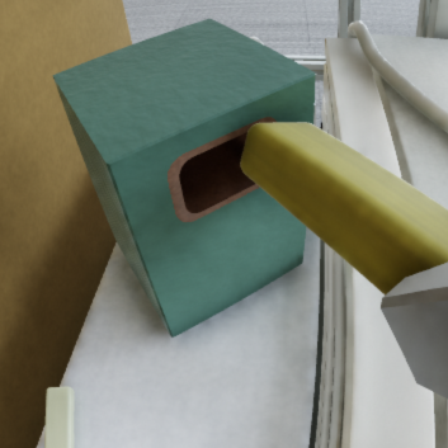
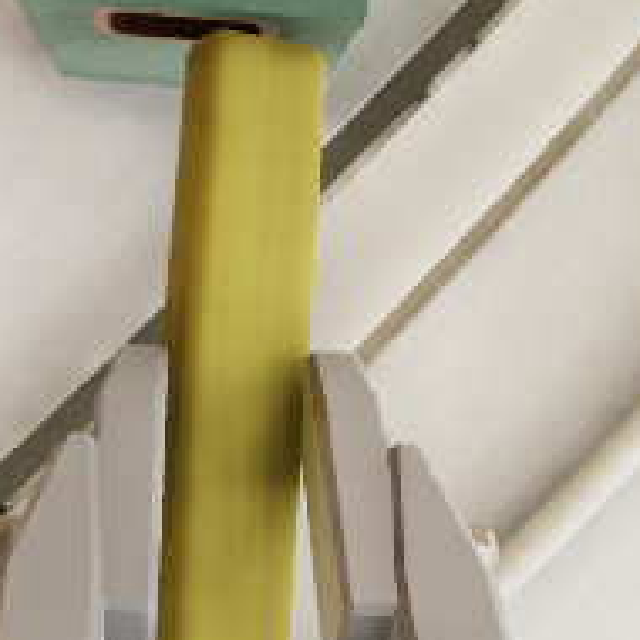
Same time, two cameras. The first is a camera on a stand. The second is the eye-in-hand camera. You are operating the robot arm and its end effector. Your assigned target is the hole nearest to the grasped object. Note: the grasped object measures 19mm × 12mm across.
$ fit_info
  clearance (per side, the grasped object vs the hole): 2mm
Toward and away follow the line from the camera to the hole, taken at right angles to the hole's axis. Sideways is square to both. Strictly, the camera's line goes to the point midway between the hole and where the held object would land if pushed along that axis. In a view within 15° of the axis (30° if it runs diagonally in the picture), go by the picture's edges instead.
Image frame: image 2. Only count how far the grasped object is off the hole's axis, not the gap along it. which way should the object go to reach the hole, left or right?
left

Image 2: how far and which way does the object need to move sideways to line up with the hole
11 mm left

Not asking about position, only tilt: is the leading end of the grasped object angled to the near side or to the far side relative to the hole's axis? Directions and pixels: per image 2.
Far side

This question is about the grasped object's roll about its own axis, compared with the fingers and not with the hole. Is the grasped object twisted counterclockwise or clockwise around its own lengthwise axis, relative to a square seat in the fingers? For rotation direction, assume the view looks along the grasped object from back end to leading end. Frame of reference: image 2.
Clockwise

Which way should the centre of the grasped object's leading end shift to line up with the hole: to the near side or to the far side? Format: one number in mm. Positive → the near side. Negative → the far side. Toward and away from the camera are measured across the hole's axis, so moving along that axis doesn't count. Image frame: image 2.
-4

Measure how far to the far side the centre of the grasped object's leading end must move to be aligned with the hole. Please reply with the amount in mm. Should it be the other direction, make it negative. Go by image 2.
4

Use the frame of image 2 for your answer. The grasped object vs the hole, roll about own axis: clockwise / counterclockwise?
Clockwise
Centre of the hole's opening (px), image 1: [228, 171]
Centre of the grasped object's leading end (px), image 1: [272, 143]
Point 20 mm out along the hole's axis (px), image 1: [284, 226]
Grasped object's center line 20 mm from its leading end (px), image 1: [335, 188]
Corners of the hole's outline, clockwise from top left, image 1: [176, 164], [269, 121], [270, 176], [187, 218]
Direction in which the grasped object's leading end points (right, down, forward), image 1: [-0.45, -0.46, 0.77]
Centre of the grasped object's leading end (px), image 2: [257, 43]
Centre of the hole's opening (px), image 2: [184, 28]
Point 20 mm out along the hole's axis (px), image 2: [172, 162]
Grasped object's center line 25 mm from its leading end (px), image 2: [245, 212]
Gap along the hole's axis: 2 mm
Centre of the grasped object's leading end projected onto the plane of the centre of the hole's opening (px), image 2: [258, 29]
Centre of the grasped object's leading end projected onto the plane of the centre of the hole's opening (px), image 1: [267, 139]

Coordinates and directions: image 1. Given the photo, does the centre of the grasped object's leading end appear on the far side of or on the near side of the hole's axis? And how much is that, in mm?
3 mm to the far side

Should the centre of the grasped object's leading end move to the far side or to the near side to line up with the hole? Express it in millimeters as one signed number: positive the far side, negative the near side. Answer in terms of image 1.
-3
